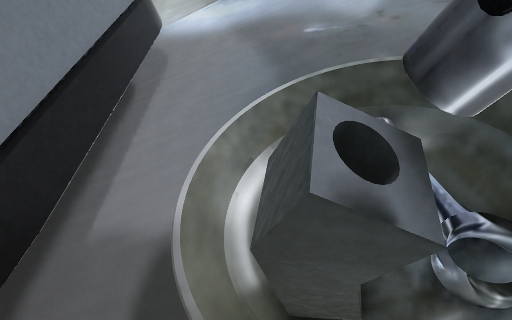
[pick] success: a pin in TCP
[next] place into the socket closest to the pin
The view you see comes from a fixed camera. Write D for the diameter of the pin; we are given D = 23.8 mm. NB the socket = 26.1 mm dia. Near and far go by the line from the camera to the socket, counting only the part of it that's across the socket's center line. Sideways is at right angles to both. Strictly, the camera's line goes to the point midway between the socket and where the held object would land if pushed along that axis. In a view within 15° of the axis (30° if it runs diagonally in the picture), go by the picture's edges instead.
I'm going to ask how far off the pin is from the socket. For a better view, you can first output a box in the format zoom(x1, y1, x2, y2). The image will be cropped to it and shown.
zoom(242, 0, 512, 270)
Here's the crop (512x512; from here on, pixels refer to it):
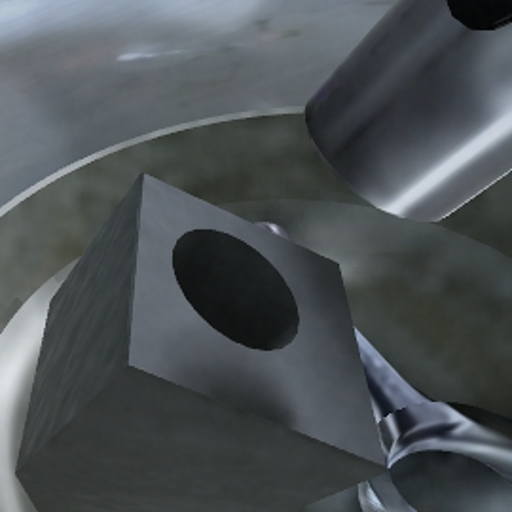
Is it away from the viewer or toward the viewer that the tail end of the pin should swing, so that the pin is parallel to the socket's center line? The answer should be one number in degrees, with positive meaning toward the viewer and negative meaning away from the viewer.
-4
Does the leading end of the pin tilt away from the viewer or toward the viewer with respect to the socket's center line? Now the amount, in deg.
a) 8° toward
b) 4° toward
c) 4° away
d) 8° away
c
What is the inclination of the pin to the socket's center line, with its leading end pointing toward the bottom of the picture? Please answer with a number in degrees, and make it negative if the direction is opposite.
-1
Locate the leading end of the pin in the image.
(373, 157)
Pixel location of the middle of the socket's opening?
(236, 285)
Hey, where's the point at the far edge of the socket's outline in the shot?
(266, 258)
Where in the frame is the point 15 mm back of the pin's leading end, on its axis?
(474, 67)
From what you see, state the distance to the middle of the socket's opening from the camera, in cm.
11.0 cm
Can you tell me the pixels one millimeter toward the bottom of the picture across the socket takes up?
5.8
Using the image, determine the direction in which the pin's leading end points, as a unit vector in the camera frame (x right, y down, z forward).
[-0.33, 0.52, 0.79]
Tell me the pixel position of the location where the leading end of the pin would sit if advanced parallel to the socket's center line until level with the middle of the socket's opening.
(235, 284)
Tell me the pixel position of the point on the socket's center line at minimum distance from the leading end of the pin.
(375, 159)
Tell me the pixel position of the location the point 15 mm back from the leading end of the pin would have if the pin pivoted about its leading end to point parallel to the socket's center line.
(474, 64)
